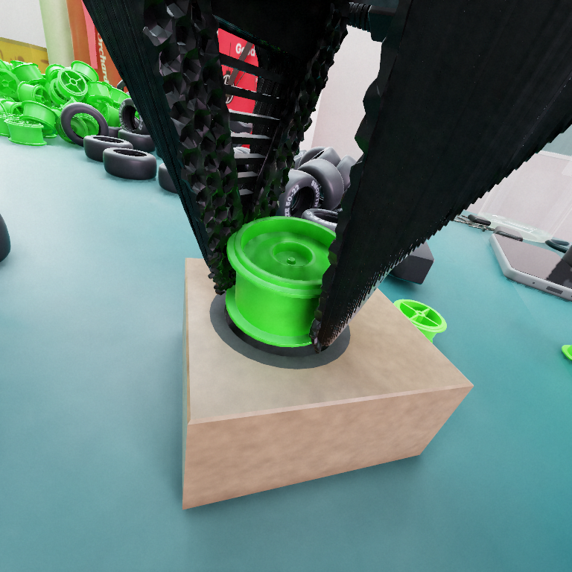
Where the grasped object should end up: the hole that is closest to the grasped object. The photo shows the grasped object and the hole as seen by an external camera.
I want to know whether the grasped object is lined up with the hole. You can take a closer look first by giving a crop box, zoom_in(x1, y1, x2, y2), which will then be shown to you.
zoom_in(210, 140, 460, 390)
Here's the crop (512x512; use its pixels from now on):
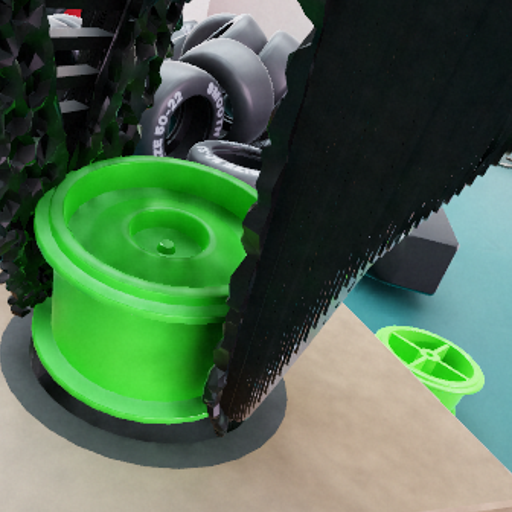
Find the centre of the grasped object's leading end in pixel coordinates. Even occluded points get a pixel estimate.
[148, 336]
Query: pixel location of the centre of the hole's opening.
[147, 358]
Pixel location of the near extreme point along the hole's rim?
[127, 438]
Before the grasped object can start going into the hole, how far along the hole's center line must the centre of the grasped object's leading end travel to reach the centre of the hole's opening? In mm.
4 mm
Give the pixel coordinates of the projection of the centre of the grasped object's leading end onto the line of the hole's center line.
[153, 334]
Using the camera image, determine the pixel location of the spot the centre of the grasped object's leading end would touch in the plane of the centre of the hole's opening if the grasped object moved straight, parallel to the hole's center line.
[142, 359]
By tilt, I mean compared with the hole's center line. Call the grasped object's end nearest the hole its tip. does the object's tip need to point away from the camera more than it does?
no
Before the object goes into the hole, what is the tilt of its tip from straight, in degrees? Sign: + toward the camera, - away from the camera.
-11.0°
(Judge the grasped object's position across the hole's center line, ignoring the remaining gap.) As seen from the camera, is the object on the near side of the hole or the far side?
near
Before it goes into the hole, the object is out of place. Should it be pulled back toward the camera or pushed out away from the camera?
Pushed out
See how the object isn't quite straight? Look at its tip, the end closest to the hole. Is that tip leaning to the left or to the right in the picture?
Right
